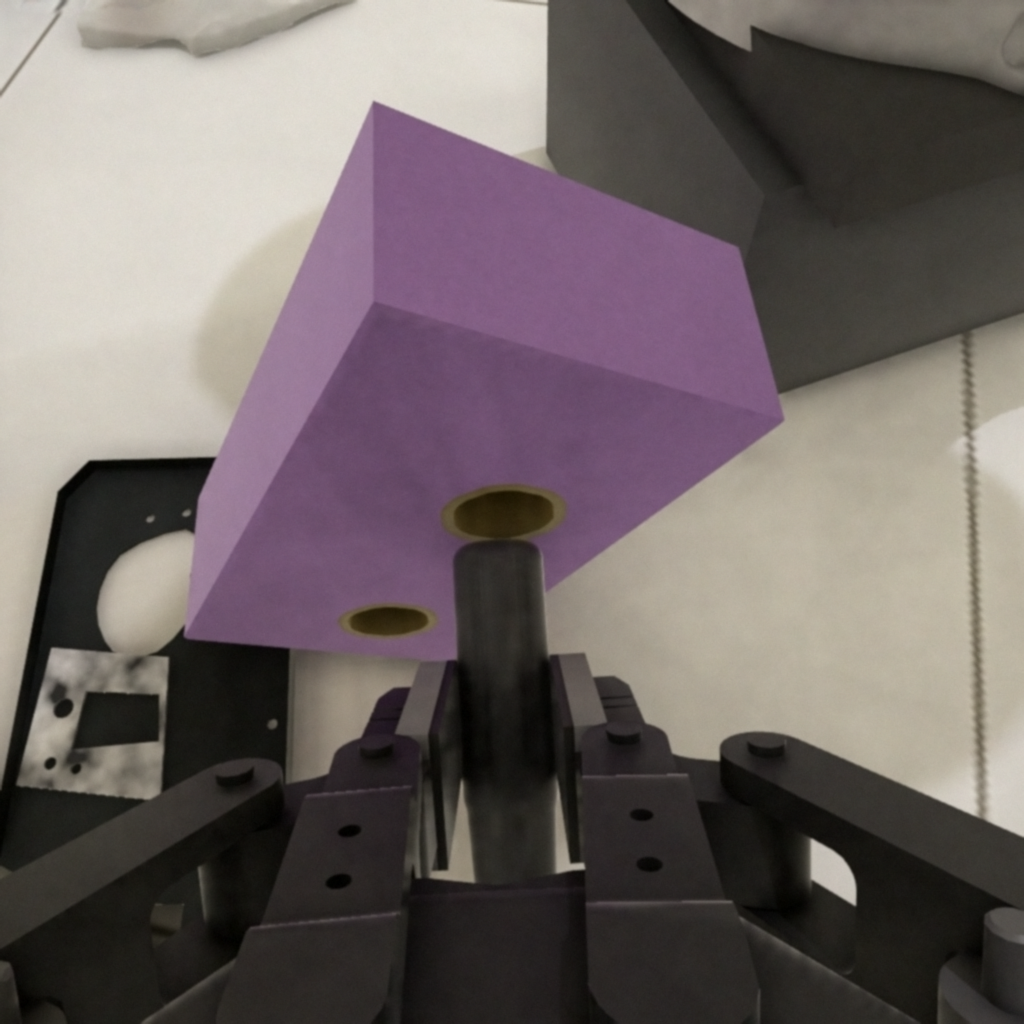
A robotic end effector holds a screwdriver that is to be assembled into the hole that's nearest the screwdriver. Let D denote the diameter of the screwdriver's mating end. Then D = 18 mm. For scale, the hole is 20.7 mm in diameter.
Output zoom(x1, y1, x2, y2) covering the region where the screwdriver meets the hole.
zoom(200, 420, 640, 860)
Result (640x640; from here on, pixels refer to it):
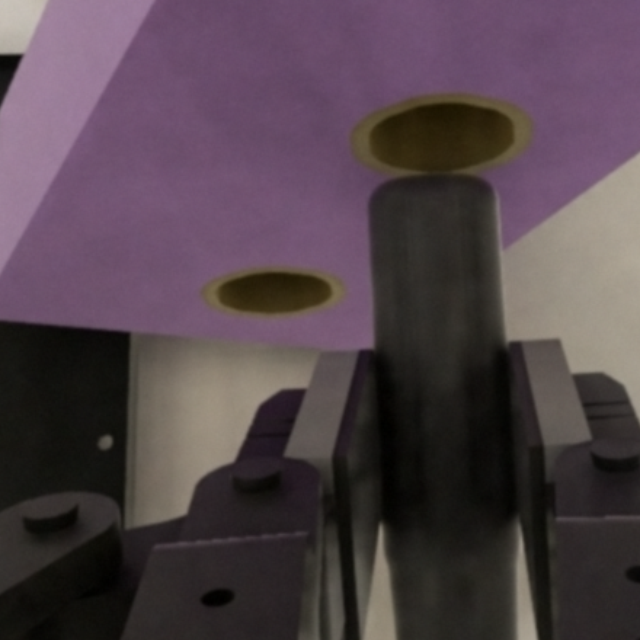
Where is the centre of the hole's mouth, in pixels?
(442, 139)
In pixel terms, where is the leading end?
(431, 177)
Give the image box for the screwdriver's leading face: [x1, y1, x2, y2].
[371, 169, 490, 184]
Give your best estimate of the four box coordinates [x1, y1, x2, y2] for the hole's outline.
[368, 102, 515, 172]
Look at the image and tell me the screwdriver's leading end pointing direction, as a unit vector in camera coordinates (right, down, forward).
[-0.06, -0.99, 0.15]
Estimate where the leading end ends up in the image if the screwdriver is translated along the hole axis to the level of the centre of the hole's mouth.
(428, 140)
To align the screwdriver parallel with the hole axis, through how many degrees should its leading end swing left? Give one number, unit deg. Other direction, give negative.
1
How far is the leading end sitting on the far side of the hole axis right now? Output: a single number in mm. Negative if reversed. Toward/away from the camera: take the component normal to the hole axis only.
0.1
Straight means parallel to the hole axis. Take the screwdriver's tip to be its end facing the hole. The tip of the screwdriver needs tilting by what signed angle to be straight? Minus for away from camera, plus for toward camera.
-19°
